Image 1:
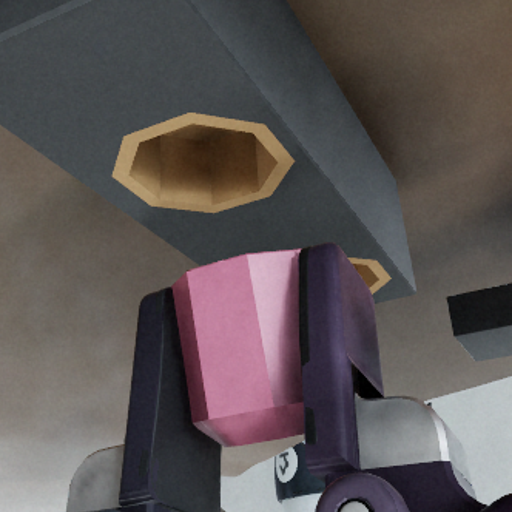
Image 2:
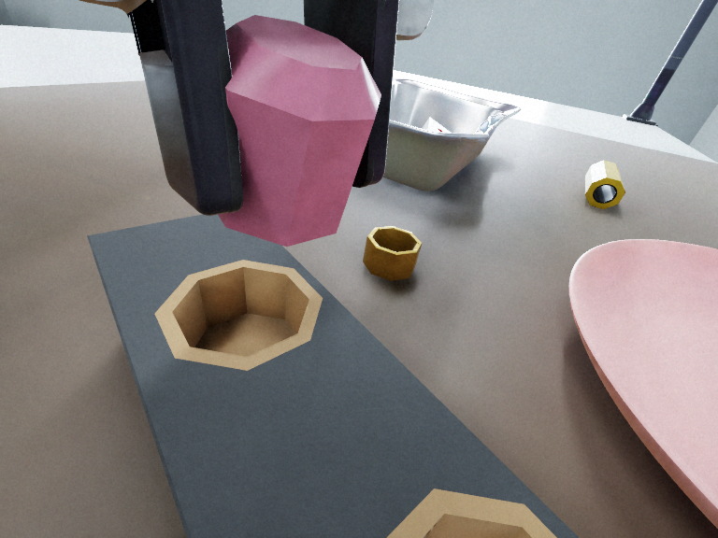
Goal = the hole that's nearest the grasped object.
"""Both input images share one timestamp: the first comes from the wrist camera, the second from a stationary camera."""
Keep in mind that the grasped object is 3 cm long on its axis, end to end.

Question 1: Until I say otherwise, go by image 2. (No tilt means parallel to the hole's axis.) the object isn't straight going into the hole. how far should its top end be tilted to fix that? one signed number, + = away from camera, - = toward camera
+13°
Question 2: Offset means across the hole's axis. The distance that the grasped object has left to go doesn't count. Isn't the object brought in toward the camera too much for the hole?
No
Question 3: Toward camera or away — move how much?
4.7 mm toward the camera.
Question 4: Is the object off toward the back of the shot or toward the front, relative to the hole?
Toward the back
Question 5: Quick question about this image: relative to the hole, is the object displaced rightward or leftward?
It's displaced rightward.
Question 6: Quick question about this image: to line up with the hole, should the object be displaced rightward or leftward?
It should be displaced leftward.
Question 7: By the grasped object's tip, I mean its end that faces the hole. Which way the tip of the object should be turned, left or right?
It should be turned to the right.
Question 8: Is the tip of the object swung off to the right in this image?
No.
